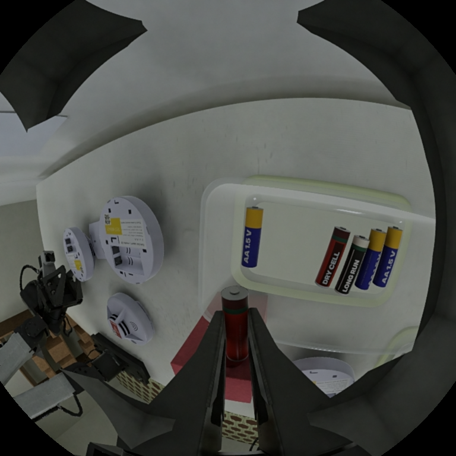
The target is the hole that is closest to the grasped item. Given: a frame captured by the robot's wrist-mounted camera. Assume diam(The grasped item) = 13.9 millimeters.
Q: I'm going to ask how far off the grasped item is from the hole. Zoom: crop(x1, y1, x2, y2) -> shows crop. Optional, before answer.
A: crop(180, 280, 280, 380)
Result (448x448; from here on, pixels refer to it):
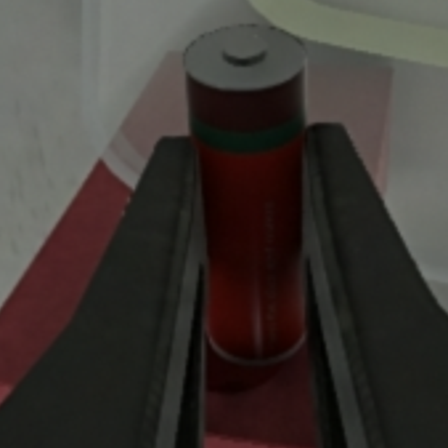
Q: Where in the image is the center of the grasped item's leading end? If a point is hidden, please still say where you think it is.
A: (257, 330)
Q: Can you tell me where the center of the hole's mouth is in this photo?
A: (227, 348)
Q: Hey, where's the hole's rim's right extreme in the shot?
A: (287, 345)
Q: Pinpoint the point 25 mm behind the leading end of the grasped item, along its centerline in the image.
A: (251, 209)
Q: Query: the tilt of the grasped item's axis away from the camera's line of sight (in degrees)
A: 39.2°
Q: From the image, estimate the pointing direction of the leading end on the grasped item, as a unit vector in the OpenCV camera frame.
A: [0.05, 0.97, 0.22]
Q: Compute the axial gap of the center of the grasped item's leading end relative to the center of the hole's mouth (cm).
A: 0.08 cm
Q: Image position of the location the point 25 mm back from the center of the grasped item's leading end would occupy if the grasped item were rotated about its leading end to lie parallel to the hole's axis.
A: (252, 206)
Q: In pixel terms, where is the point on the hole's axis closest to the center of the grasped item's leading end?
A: (227, 345)
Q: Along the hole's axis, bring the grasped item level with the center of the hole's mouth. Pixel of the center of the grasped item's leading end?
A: (257, 333)
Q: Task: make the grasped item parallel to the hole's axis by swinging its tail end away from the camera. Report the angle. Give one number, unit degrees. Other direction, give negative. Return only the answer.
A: 1.3
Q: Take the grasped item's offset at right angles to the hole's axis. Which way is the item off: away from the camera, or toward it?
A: away
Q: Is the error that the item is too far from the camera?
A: Yes
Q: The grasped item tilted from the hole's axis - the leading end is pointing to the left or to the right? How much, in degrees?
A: right, 0.2°
